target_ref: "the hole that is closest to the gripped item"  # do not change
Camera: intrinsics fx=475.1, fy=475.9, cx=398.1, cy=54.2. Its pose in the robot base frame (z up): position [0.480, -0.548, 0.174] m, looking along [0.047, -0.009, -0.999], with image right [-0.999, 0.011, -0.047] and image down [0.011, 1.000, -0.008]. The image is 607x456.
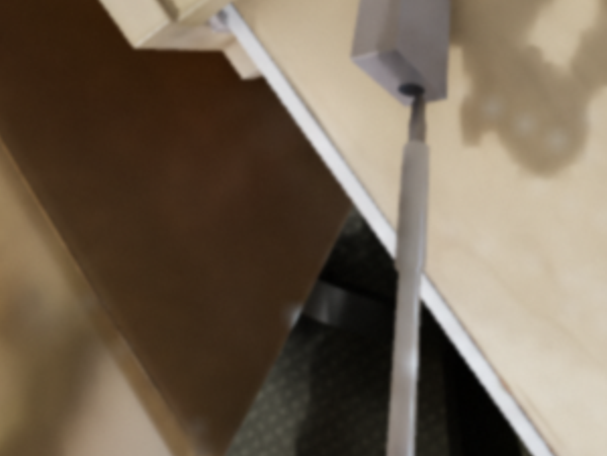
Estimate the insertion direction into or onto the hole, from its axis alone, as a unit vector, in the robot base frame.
[-0.07, -0.85, -0.53]
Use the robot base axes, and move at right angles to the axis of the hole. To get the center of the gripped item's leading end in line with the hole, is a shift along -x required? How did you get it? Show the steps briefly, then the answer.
Move right ≈ -2.9 mm, along [-1.00, 0.09, -0.01]
Move to the far side ≈ -0.3 mm, along [0.05, 0.53, -0.85]
x: -2.9 × -1.0 + -0.3 × 0.05 = 2.9 mm
So: no
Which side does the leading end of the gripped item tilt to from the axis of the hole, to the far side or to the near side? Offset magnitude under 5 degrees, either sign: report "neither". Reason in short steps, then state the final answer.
If it were straight, the gripped item would be seen about 62° from end-on
It's seen about 53° from end-on
Its back end leans 62 - 53 = 9° to the near side, so its leading end points to the far side
So: far side
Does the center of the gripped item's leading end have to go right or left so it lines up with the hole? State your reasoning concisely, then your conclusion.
Leading end at (419, 94), hole at (411, 90)
Gap along the axis ≈ 1.5 mm
Pushed straight in, it lands at (419, 91)
Its miss has a component of 8.1 px right
Scale that way ≈ 2.77 px/mm
Offset = 8.1 / 2.77 = 2.9 mm
So: left
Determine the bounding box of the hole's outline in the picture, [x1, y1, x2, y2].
[397, 83, 424, 96]
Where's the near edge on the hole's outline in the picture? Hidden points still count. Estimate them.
(411, 83)
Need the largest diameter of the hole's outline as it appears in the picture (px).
27
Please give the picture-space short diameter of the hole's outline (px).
13
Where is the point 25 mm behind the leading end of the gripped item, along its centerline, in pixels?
(416, 156)
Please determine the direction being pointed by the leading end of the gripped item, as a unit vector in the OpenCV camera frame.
[0.07, -0.74, 0.66]
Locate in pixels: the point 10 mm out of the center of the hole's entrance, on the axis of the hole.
(409, 115)
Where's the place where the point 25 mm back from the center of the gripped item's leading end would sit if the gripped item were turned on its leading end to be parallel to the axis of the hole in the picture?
(414, 162)
